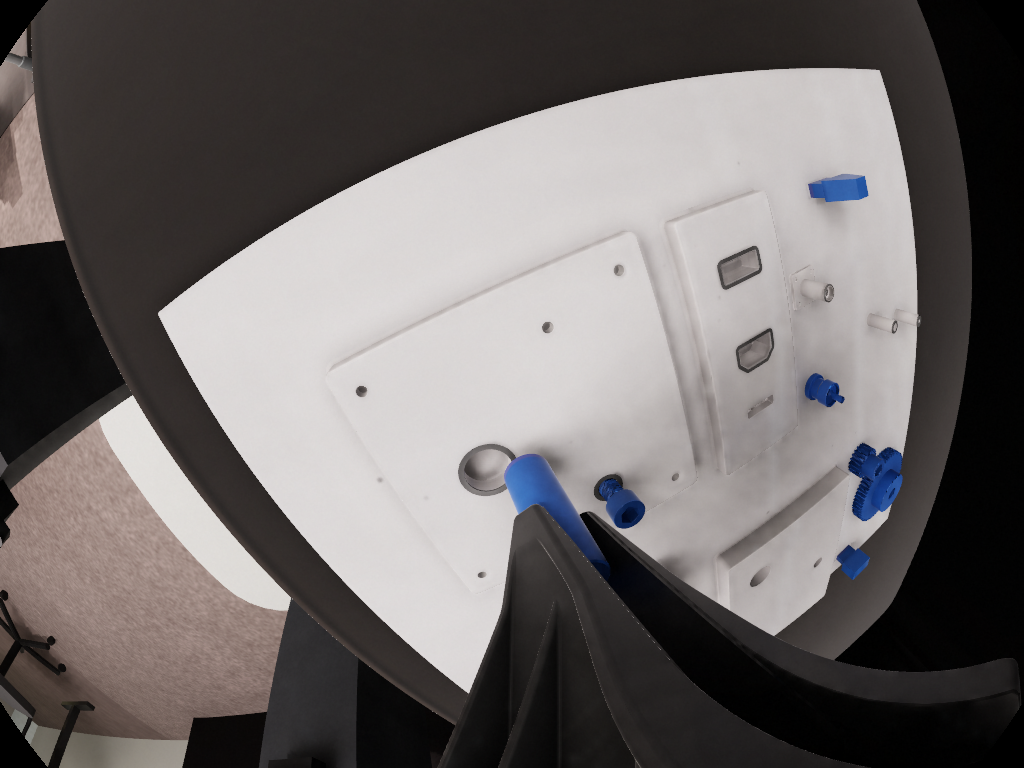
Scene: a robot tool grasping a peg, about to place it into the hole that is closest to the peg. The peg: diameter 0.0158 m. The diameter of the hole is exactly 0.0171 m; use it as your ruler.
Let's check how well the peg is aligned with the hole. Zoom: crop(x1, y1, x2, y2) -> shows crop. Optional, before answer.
crop(450, 360, 630, 540)
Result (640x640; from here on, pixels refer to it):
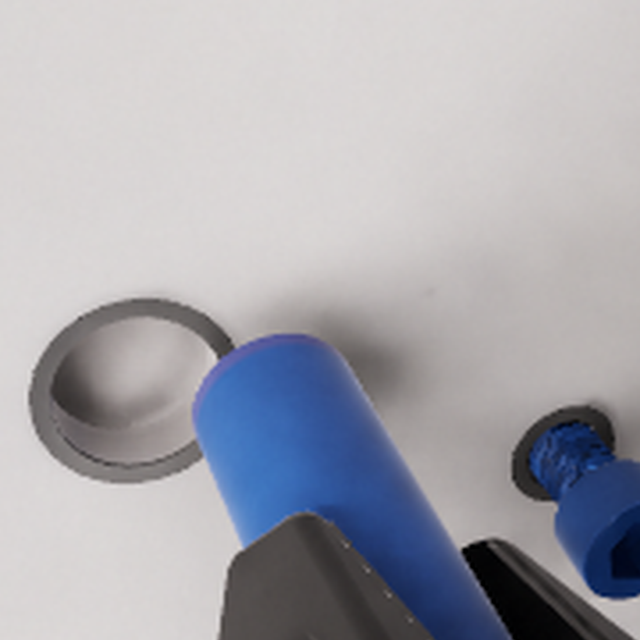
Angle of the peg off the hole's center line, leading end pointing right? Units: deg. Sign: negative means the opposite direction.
-1
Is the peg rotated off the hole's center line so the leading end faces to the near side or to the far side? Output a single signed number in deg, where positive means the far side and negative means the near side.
-5
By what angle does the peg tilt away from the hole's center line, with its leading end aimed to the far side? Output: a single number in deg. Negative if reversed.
-5
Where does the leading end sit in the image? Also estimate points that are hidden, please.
(272, 400)
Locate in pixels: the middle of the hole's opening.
(137, 394)
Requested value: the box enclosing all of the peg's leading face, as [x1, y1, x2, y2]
[190, 330, 351, 467]
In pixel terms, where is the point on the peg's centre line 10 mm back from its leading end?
(303, 464)
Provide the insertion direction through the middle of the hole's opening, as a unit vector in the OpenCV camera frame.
[-0.21, -0.32, 0.92]
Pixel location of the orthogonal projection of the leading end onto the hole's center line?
(149, 433)
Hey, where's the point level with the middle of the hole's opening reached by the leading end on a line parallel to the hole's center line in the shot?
(254, 364)
